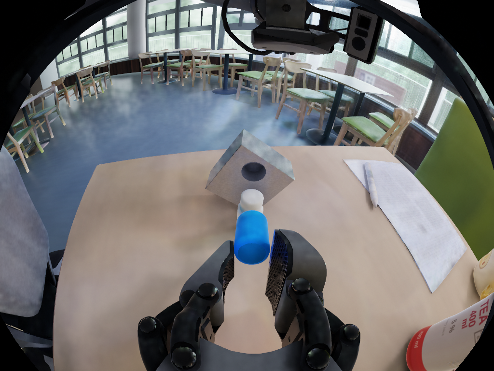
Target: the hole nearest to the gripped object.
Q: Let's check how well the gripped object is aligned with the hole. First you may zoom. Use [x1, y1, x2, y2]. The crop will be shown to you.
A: [190, 120, 340, 270]
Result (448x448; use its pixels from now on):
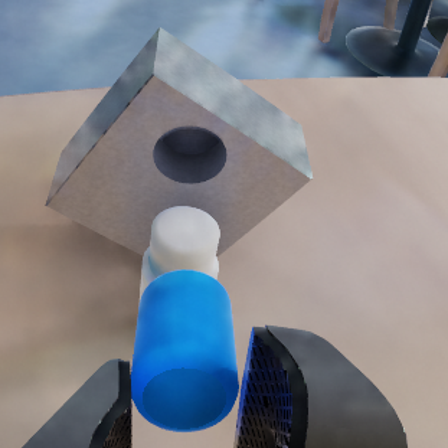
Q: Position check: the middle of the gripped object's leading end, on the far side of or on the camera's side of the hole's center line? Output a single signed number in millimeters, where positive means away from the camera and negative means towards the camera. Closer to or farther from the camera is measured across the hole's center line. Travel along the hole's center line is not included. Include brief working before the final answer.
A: Leading end at [185, 309], hole at [189, 156]
Gap along the axis ≈ 62.8 mm
Pushed straight in, it lands at [190, 160]
Its miss has a component of 4.2 px away from the camera
Scale that way ≈ 2.26 px/mm
Offset = 4.2 / 2.26 = 1.9 mm
Answer: 1.9
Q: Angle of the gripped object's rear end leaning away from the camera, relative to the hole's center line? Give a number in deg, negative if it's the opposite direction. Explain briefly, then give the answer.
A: If it were straight, the gripped object would be seen about 54° from end-on
It's seen about 33° from end-on
Its rear end leans 54 - 33 = 21° towards the camera, so its leading end points away from the camera
Answer: -21
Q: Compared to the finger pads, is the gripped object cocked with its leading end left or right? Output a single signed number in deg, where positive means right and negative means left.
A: 0
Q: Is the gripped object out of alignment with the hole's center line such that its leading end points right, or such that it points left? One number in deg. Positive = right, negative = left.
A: -1
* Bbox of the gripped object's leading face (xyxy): [139, 269, 231, 345]
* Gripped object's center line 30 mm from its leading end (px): [184, 381]
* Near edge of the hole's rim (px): [190, 125]
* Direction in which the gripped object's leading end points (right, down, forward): [0.03, -0.38, 0.93]
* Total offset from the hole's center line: 1.9 mm
